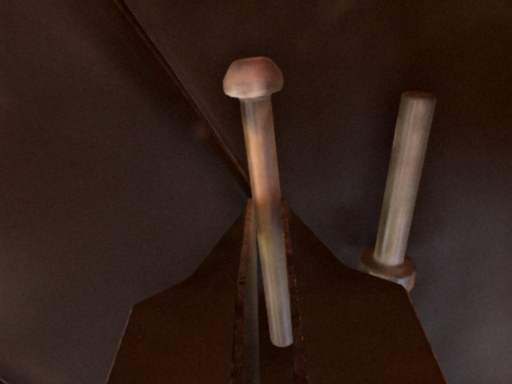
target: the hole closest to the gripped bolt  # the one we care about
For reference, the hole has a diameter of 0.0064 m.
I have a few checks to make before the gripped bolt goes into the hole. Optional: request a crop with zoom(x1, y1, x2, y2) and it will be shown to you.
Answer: zoom(160, 144, 400, 384)
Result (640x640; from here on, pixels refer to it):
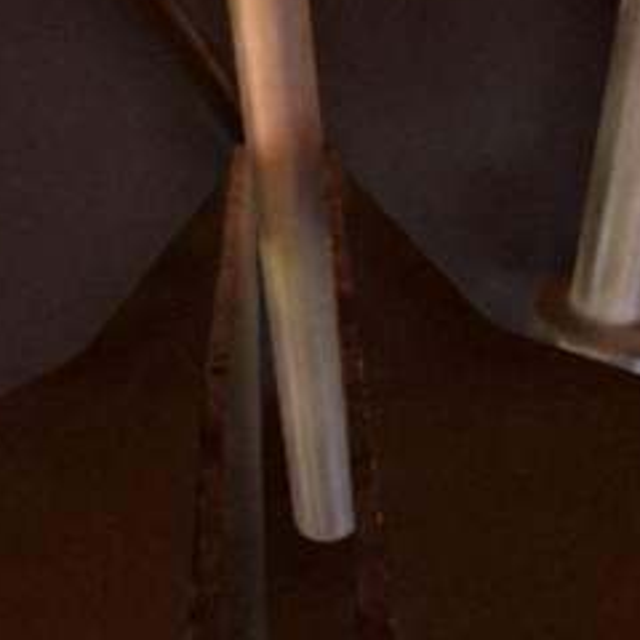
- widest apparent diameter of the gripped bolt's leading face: 66 px
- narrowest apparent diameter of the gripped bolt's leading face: 44 px
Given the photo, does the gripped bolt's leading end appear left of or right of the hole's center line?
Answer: left
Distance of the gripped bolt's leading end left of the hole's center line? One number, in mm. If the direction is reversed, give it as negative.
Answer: 5.2
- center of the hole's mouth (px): [390, 612]
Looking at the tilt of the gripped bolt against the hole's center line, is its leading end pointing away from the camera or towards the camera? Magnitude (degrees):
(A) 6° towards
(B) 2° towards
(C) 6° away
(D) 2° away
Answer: A
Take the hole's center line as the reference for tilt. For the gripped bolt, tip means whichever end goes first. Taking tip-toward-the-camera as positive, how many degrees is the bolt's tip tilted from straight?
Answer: 6 degrees
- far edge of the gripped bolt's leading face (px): [332, 498]
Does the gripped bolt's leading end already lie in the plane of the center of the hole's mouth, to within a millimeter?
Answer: no
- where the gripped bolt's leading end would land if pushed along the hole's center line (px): [323, 589]
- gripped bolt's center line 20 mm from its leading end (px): [301, 288]
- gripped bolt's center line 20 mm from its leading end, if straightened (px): [343, 306]
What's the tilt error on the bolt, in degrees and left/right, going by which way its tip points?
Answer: 9° right
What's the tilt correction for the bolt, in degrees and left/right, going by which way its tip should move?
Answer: 9° left
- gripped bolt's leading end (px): [328, 521]
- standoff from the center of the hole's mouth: 7.5 mm
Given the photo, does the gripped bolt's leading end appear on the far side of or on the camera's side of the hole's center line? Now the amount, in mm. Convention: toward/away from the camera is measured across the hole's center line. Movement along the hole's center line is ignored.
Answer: 1.2 mm to the far side
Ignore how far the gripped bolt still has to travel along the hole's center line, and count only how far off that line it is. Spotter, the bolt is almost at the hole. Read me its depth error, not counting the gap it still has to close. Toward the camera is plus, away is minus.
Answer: -1.2 mm
